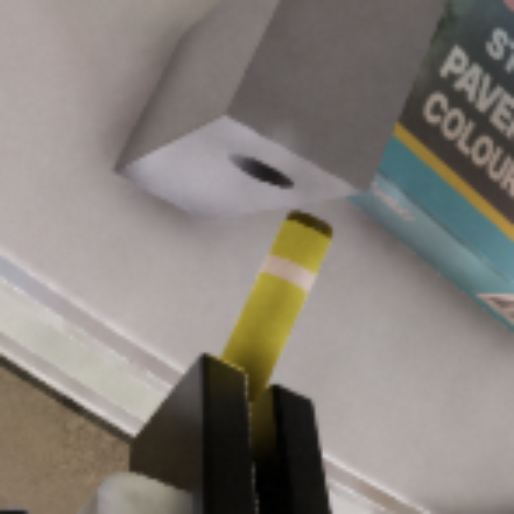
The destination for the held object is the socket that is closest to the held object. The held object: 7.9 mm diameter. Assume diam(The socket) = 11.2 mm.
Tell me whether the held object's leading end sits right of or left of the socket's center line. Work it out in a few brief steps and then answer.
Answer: Leading end at (312, 220), socket at (261, 171)
Gap along the axis ≈ 4.5 mm
Pushed straight in, it lands at (323, 193)
Its miss has a component of 66.4 px right
Scale that way ≈ 6.51 px/mm
Offset = 66.4 / 6.51 = 10.2 mm
Final answer: right
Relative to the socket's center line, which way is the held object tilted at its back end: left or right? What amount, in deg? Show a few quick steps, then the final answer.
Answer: Leading end at (312, 220)
20 mm back along its center line: (257, 341)
If it were straight, that would be at (258, 341)
The difference has a component of 1.0 px left
At about 6.83 px/mm, that's 1.0 / 6.83 = 0.1 mm
Its back end leans asin(0.1 / 20) = 0° that way
Final answer: 0°
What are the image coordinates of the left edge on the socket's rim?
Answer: (228, 156)
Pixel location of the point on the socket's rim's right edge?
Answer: (293, 186)
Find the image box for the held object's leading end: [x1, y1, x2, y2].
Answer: [289, 208, 334, 231]
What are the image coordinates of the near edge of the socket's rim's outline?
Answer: (263, 163)
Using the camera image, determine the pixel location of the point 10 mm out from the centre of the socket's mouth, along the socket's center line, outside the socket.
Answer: (234, 229)
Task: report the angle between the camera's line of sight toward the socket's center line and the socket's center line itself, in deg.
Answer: 76°
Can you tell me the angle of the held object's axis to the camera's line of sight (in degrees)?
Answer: 78°
